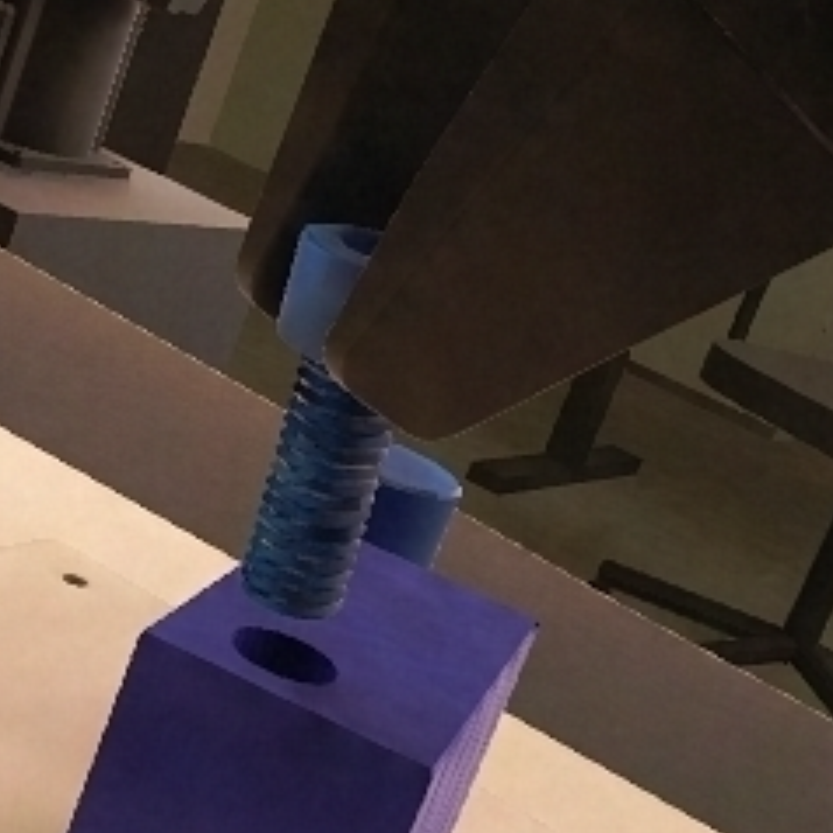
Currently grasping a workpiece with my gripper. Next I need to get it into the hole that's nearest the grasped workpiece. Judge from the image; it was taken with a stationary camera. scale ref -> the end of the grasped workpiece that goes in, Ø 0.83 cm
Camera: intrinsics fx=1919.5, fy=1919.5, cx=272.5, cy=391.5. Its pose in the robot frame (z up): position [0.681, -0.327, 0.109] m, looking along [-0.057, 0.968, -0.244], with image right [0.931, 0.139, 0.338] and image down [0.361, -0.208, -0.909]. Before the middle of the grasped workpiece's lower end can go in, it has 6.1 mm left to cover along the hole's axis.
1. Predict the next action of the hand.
Tilt the workpiece's rear end 5° to the right and 4° away from the viewer, pivoting on its bottom. Move the workpiece 1.3 mm to the right and 3.2 mm away from the viewer. Then push it straight in.
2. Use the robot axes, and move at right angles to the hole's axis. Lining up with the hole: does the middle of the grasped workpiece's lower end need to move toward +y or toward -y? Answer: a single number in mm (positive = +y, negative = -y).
+3.2
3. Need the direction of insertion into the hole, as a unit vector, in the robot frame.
[0.00, 0.00, -1.00]
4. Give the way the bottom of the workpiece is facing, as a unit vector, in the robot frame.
[0.08, 0.07, -0.99]
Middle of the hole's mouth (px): (283, 655)
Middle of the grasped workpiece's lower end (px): (289, 594)
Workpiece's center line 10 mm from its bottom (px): (323, 476)
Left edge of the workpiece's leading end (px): (238, 578)
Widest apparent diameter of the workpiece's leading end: 107 px
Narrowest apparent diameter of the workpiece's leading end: 43 px
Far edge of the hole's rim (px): (291, 636)
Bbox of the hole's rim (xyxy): [229, 627, 337, 684]
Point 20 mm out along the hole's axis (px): (372, 427)
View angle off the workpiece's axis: 66°
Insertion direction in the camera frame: [-0.34, 0.91, 0.24]
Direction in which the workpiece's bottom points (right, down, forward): [-0.25, 0.92, 0.31]
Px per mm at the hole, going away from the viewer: 4.6
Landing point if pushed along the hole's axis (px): (263, 663)
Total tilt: 6°
